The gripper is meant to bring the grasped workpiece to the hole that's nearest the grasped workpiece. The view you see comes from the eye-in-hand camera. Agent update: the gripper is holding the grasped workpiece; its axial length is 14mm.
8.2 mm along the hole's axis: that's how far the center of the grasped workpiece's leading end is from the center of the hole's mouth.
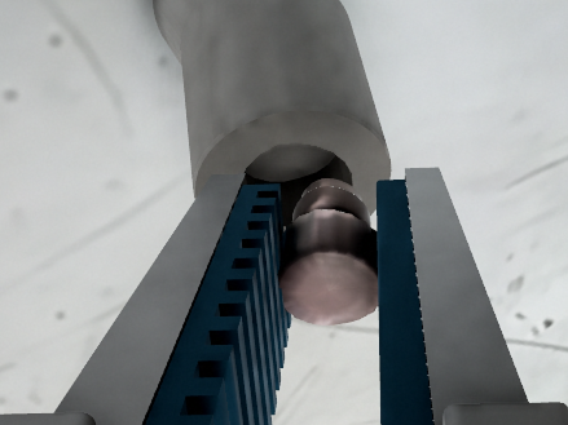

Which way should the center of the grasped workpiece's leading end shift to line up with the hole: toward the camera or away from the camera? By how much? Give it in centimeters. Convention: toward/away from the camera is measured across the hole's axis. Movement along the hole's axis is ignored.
0.49 cm away

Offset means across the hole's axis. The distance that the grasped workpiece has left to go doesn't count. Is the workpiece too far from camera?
No
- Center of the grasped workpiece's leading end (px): (331, 202)
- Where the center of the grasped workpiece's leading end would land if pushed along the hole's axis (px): (319, 152)
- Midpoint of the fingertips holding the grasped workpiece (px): (328, 248)
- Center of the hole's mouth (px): (294, 187)

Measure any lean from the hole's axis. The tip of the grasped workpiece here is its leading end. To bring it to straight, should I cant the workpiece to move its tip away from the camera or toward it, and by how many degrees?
Tip toward the camera, 9°

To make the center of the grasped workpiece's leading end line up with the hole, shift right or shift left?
Left

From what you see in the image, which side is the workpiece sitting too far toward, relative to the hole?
The right
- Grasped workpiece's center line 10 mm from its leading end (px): (328, 263)
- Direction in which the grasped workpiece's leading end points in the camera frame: [0.01, -0.72, 0.69]

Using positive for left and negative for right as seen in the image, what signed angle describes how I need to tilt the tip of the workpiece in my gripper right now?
10°

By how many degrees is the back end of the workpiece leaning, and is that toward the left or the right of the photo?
10°, toward the left.
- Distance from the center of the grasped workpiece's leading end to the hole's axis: 0.62 cm
